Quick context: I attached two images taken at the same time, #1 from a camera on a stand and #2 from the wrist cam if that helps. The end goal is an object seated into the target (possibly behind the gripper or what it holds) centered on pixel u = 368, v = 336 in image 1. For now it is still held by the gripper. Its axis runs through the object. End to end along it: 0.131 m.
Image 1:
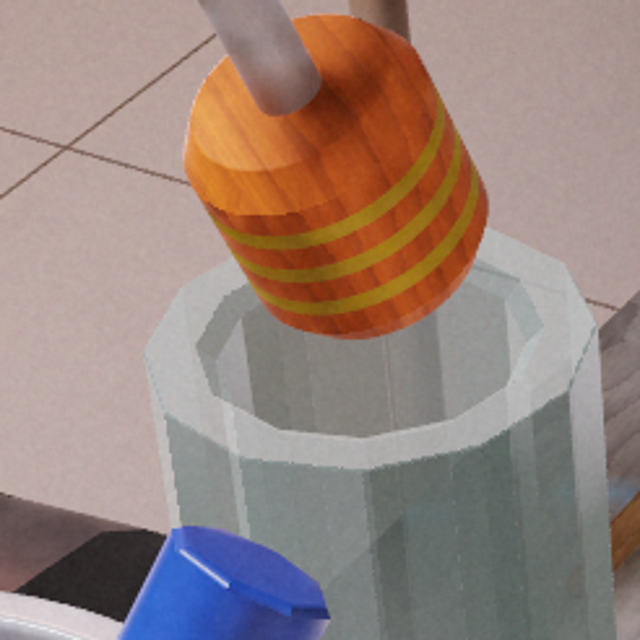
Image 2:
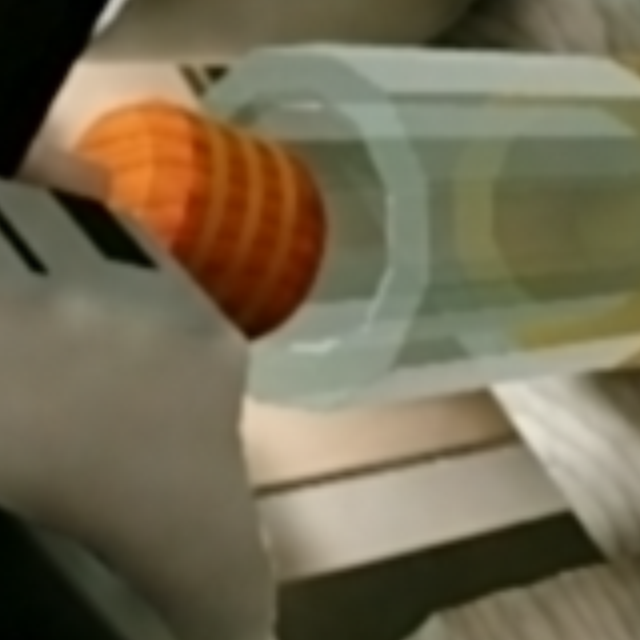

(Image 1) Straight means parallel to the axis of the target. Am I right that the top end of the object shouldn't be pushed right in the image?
No
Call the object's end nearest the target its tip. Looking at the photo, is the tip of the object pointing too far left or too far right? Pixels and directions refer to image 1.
It's pointing too far right.
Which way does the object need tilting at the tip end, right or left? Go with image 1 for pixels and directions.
Left
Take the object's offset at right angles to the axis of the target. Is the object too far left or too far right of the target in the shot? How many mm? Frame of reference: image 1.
Right, 2 mm
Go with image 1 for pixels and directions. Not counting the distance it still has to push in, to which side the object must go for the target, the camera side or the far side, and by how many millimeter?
To the camera side, 4 mm.
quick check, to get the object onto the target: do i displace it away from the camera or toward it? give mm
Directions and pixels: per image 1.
toward the camera, 4 mm
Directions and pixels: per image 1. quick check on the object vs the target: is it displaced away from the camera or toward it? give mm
away from the camera, 4 mm
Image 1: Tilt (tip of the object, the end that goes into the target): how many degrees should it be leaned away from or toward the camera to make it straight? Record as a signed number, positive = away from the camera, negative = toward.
-12°
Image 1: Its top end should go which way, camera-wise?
Away from the camera.
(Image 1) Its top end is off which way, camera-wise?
Toward the camera.
